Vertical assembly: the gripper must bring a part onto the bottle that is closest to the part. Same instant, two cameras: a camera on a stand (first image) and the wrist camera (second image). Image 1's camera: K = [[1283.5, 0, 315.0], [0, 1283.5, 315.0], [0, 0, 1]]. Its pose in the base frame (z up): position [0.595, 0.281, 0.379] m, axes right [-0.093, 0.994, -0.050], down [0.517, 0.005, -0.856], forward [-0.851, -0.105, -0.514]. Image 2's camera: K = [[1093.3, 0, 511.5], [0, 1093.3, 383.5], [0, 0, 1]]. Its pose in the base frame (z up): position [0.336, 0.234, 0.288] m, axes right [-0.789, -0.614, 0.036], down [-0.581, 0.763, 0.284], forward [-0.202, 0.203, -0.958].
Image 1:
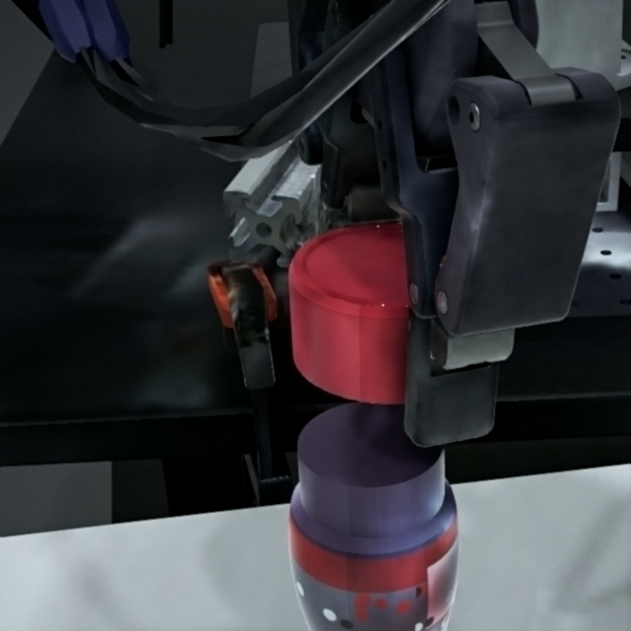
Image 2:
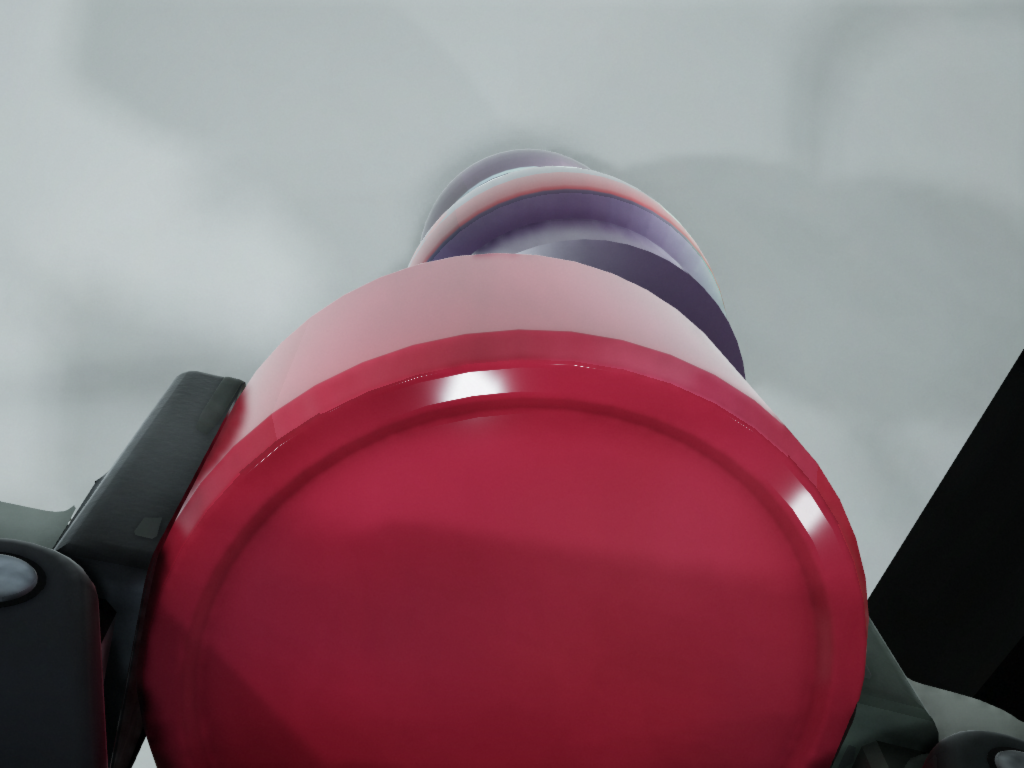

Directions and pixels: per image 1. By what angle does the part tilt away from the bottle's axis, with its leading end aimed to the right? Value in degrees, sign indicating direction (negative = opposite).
-1

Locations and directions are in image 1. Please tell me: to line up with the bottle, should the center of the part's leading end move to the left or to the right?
left

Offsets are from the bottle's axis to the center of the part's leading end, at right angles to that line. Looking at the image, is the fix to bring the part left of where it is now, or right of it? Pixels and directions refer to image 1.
The fix is to bring it left.

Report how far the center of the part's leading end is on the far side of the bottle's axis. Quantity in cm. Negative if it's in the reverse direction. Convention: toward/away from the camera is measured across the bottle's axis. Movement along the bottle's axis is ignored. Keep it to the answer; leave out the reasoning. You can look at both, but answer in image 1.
-0.98

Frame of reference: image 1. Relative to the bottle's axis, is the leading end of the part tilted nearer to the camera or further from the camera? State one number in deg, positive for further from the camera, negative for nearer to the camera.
-3

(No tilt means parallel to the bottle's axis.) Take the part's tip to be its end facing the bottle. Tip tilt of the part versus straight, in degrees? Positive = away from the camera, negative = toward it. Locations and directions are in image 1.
-3°
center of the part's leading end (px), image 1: (390, 353)
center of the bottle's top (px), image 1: (370, 441)
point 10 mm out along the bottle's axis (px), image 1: (369, 413)
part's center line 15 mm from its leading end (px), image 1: (390, 303)
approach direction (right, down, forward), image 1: [0.05, 0.86, 0.51]
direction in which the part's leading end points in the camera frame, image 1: [0.03, 0.88, 0.47]
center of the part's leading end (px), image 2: (490, 521)
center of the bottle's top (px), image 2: (579, 405)
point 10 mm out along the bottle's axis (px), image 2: (587, 432)
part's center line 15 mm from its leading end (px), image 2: (500, 605)
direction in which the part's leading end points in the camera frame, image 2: [-0.07, -0.33, 0.94]
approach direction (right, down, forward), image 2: [-0.04, -0.28, 0.96]
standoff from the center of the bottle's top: 3.60 cm
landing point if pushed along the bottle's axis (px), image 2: (485, 404)
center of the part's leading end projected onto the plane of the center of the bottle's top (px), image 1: (392, 462)

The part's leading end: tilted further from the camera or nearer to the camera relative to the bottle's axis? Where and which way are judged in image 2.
nearer

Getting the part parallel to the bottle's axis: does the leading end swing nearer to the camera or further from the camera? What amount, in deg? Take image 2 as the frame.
further, 3°
